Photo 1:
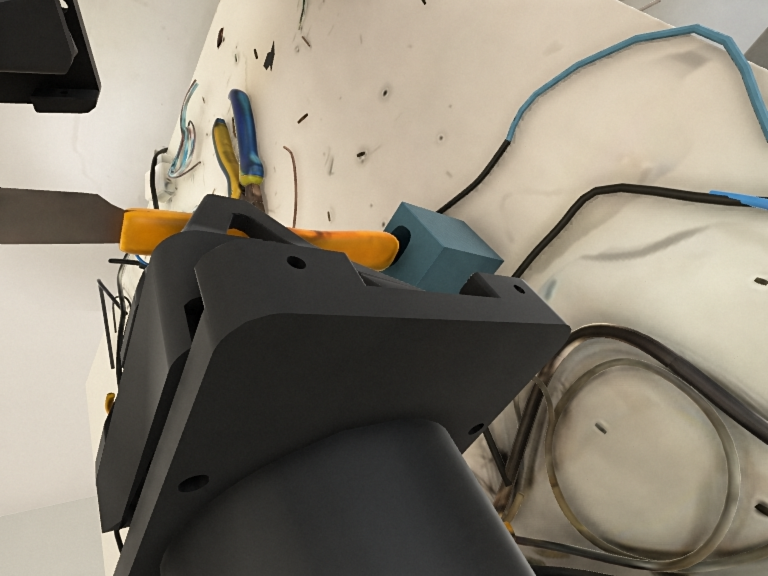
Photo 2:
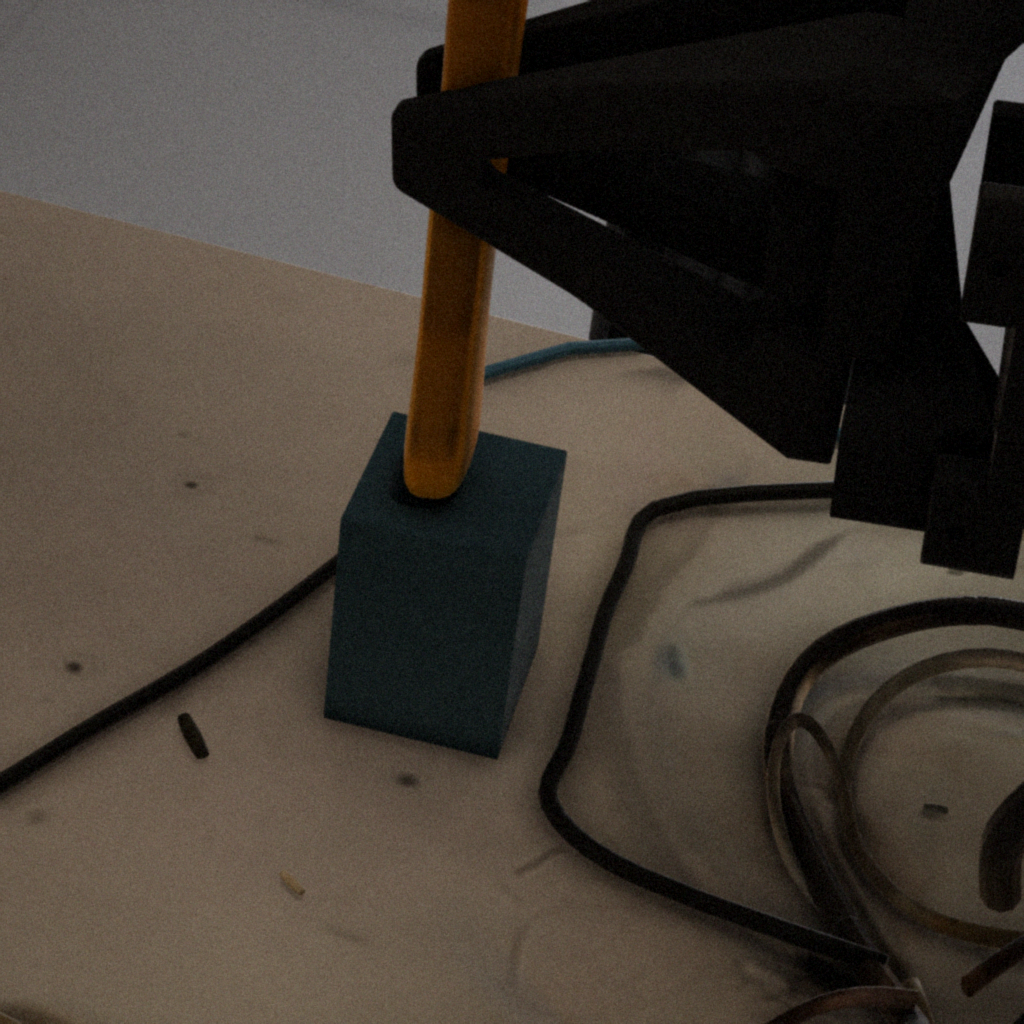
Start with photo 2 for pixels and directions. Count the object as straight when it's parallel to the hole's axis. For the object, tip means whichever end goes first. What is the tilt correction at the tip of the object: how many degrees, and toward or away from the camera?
5.3° toward the camera
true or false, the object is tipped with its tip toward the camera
false
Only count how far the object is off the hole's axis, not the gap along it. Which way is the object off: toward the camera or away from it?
Toward the camera, 2.9 mm.
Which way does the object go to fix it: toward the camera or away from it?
Away from the camera, 2.9 mm.
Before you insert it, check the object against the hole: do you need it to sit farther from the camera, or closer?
Farther
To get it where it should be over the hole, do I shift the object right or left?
left
